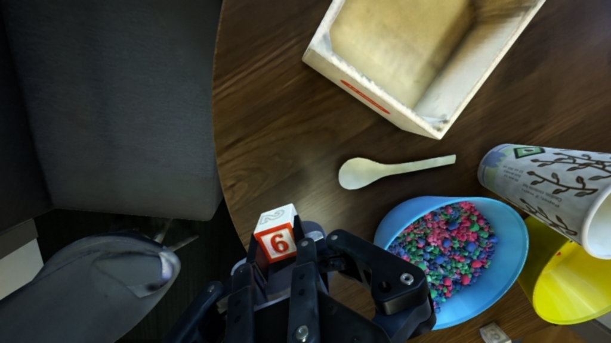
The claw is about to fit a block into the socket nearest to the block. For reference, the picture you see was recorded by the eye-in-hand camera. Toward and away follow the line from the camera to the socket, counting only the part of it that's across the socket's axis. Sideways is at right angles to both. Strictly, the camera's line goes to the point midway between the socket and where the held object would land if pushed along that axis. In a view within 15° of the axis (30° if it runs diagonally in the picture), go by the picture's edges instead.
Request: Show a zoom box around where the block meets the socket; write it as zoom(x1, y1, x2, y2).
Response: zoom(230, 200, 340, 310)
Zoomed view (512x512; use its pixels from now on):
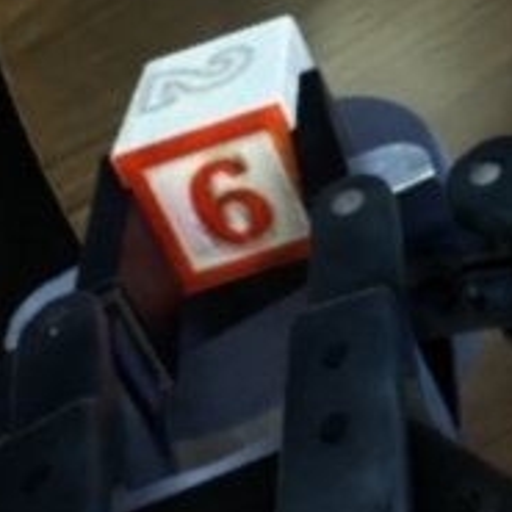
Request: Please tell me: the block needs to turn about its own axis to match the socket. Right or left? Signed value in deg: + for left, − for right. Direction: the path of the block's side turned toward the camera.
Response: -7
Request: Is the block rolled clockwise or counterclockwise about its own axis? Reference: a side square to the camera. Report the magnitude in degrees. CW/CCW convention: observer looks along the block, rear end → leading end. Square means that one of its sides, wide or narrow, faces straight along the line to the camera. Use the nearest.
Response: 20 degrees clockwise
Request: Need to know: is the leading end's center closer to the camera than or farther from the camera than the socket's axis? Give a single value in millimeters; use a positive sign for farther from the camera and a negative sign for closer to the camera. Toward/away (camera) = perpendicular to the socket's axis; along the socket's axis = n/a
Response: -2.6
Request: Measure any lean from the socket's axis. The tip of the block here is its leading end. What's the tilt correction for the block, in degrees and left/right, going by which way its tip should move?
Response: 10° right
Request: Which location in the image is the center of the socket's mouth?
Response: (259, 240)
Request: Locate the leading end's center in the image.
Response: (271, 214)
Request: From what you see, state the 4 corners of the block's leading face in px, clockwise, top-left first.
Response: (207, 185), (348, 141), (347, 248), (182, 298)
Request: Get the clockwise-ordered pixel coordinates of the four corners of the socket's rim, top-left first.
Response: (183, 223), (329, 141), (351, 261), (177, 358)
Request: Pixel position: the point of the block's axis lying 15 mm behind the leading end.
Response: (239, 147)
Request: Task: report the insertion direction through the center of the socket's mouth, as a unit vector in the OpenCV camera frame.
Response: [0.49, 0.80, 0.34]
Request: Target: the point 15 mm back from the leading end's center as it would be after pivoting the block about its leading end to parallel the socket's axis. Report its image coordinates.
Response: (227, 155)
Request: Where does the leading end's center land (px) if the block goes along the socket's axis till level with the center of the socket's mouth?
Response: (283, 230)
